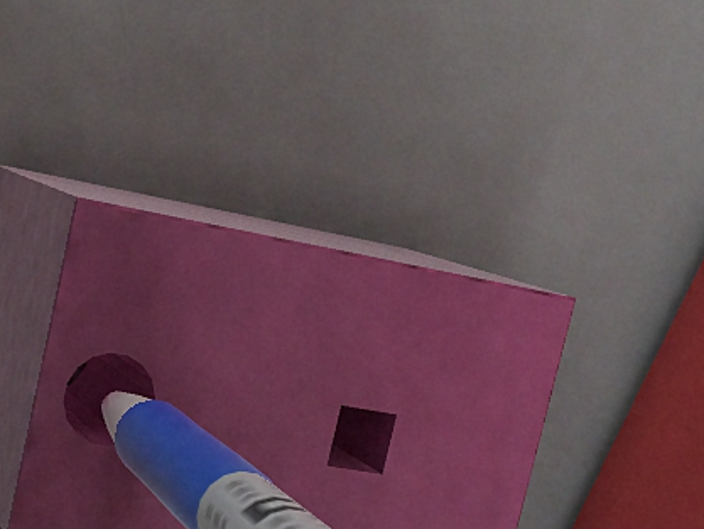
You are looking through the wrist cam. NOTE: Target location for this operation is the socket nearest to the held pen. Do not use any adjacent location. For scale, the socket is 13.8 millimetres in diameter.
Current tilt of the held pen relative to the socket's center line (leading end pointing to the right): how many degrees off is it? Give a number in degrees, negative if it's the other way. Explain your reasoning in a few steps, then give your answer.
Leading end at (115, 405)
50 mm back along its center line: (213, 489)
If it were straight, that would be at (232, 499)
The difference has a component of 19.3 px to the left
At about 8.17 px/mm, that's 19.3 / 8.17 = 2.4 mm
Its tail end leans asin(2.4 / 50) = 3° that way, so its leading end points to the right
Final answer: 3
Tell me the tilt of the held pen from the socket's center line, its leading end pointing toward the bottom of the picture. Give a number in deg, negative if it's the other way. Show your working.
Leading end at (115, 405)
50 mm back along its center line: (213, 489)
If it were straight, that would be at (232, 499)
The difference has a component of 11.6 px toward the top of the picture
At about 8.31 px/mm, that's 11.6 / 8.31 = 1.4 mm
Its tail end leans asin(1.4 / 50) = 2° that way, so its leading end points toward the bottom of the picture
Final answer: 2
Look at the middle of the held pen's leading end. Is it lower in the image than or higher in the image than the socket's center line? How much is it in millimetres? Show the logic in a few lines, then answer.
Leading end at (115, 405), socket at (109, 399)
Gap along the axis ≈ 3.5 mm
Pushed straight in, it lands at (109, 400)
Its miss has a component of 1.0 px toward the bottom of the picture
Scale that way ≈ 6.64 px/mm
Offset = 1.0 / 6.64 = 0.2 mm
Final answer: lower, 0.2 mm
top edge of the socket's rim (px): (109, 352)
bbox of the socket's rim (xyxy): [63, 352, 155, 446]
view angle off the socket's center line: 20°
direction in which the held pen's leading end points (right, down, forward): [-0.25, -0.18, 0.95]
